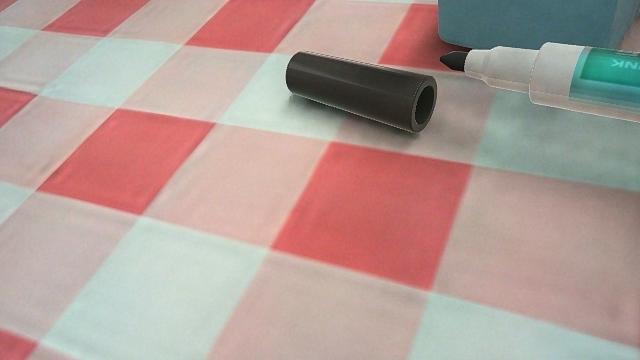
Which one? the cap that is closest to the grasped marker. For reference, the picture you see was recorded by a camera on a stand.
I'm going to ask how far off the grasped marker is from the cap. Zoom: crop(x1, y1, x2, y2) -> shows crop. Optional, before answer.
crop(360, 0, 550, 190)
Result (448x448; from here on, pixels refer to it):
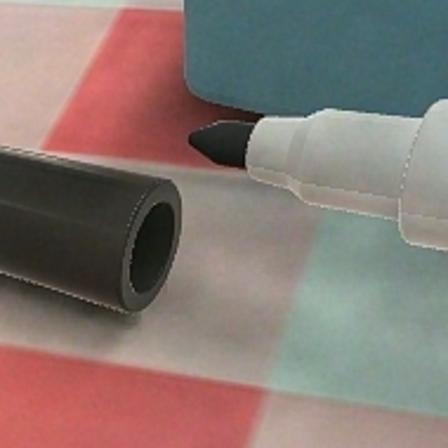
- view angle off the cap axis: 68°
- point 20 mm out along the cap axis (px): [317, 291]
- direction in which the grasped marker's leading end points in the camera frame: [-0.80, -0.26, 0.54]
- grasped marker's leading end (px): [189, 137]

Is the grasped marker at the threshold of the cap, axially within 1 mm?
yes
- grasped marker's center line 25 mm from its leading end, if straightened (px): [407, 184]
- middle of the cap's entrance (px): [152, 247]

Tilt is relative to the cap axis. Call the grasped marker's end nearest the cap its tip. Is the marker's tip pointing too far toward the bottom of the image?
Yes

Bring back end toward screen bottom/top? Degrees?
Toward screen bottom, 3°

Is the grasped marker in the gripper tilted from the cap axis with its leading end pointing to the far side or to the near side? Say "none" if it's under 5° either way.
none
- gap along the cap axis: 0.6 mm
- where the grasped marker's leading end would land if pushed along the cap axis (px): [184, 136]
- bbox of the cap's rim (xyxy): [130, 201, 173, 293]
